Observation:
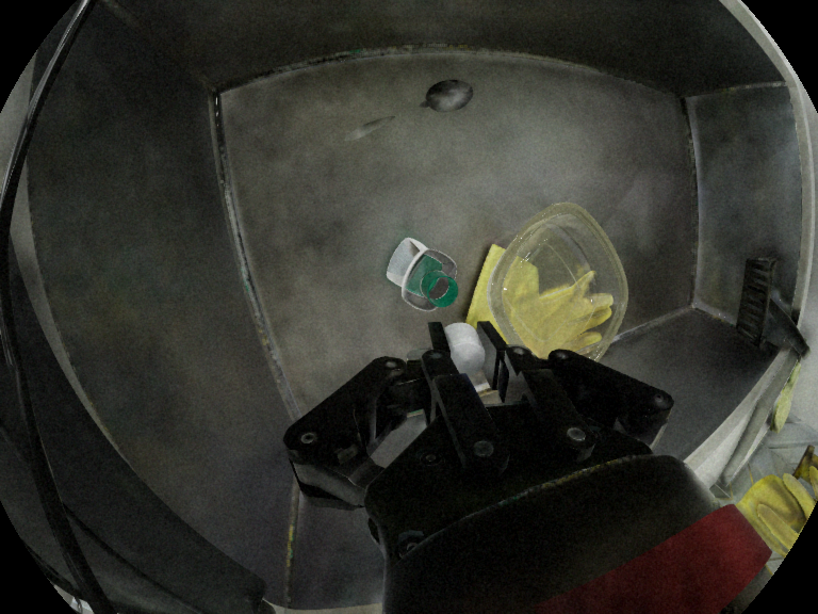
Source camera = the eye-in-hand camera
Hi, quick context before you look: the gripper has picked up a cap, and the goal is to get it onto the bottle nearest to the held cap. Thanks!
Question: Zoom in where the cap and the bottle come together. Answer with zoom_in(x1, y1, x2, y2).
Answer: zoom_in(360, 230, 510, 380)
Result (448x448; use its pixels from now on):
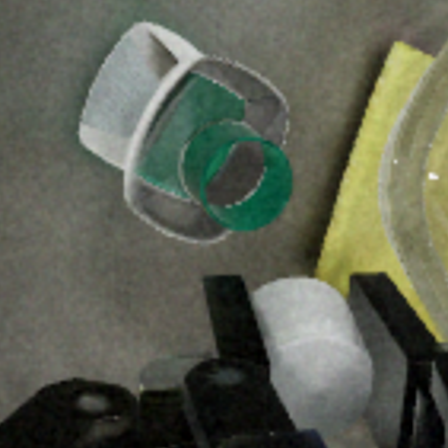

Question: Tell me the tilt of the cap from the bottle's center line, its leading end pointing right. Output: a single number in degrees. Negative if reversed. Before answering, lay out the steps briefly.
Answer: Leading end at x=290, y=330
10 mm back along its center line: x=301, y=363
If it were straight, that would be at x=309, y=353
The difference has a component of 7.2 px left
At about 5.39 px/mm, that's 7.2 / 5.39 = 1.3 mm
Its back end leans asin(1.3 / 10) = 7° that way, so its leading end points right
So: 7

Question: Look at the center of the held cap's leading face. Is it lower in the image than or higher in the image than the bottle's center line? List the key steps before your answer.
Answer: Leading end at x=290, y=330, bottle at x=247, y=184
Gap along the axis ≈ 31.5 mm
Pushed straight on, it lands at x=241, y=273
Its miss has a component of 88.5 px down in the image
Scale that way ≈ 4.58 px/mm
Offset = 88.5 / 4.58 = 19.3 mm
So: lower

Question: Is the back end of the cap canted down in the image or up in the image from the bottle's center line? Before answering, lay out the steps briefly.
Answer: Leading end at x=290, y=330
10 mm back along its center line: x=301, y=363
If it were straight, that would be at x=309, y=353
The difference has a component of 9.9 px down in the image
At about 5.26 px/mm, that's 9.9 / 5.26 = 1.9 mm
Its back end leans asin(1.9 / 10) = 11° that way, so its leading end points up in the image
So: down
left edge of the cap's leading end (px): x=228, y=331
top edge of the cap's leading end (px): x=296, y=276
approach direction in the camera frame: [-0.20, -0.29, 0.94]
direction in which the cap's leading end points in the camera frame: [-0.06, -0.47, 0.88]
